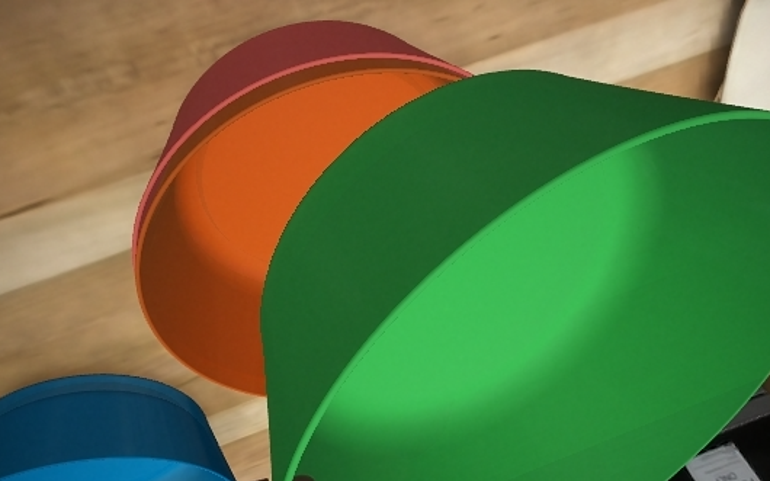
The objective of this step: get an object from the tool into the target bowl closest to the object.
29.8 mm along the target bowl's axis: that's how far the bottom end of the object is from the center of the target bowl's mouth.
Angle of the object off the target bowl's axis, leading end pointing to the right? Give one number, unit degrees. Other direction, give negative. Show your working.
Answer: Leading end at (461, 271)
30 mm back along its center line: (535, 356)
If it were straight, that would be at (514, 370)
The difference has a component of 25.0 px to the right
At about 4.91 px/mm, that's 25.0 / 4.91 = 5.1 mm
Its back end leans asin(5.1 / 30) = 10° that way, so its leading end points to the left
Answer: -10
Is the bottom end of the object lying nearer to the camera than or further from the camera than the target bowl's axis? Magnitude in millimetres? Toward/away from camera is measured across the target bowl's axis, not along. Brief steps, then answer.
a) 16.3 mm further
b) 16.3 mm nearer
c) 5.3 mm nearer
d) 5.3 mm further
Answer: Leading end at (461, 271), target bowl at (365, 267)
Gap along the axis ≈ 29.8 mm
Pushed straight in, it lands at (420, 195)
Its miss has a component of 43.1 px nearer to the camera
Scale that way ≈ 2.64 px/mm
Offset = 43.1 / 2.64 = 16.3 mm
Answer: b
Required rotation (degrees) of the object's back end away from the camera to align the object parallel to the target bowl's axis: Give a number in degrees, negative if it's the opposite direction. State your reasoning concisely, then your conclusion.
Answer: Leading end at (461, 271)
30 mm back along its center line: (535, 356)
If it were straight, that would be at (514, 370)
The difference has a component of 1.8 px nearer to the camera
At about 2.55 px/mm, that's 1.8 / 2.55 = 0.7 mm
Its back end leans asin(0.7 / 30) = 1° that way, so its leading end points further from the camera
Answer: 1
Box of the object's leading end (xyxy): [259, 68, 624, 416]
